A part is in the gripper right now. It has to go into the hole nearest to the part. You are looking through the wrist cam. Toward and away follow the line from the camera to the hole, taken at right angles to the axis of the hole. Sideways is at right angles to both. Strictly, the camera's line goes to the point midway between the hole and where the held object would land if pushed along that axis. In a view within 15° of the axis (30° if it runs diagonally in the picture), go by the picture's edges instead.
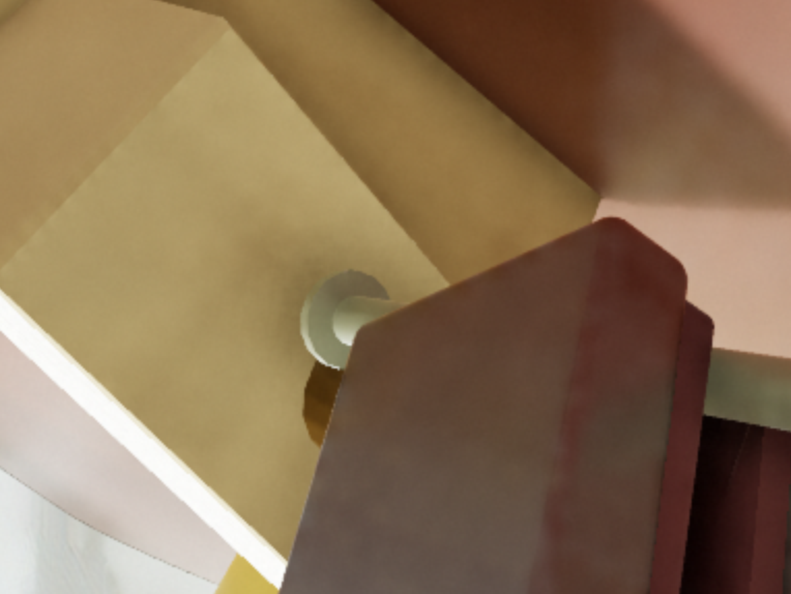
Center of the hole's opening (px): (363, 392)
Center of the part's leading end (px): (344, 318)
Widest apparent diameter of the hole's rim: 141 px
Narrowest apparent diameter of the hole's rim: 108 px
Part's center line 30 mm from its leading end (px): (646, 370)
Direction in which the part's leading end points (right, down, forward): [-0.54, 0.07, 0.84]
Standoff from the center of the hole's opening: 5.0 mm
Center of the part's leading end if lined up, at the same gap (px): (405, 416)
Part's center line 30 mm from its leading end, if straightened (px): (674, 483)
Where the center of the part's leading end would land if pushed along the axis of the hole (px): (302, 298)

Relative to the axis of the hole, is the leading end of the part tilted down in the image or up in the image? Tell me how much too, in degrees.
Down, 8 deg

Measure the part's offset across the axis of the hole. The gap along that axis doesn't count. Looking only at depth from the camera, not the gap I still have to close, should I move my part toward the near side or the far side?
Toward the far side.

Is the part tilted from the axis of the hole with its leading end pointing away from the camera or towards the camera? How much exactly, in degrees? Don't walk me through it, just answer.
Away, 8 deg

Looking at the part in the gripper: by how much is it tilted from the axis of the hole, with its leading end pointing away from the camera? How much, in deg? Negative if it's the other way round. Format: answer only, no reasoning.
8
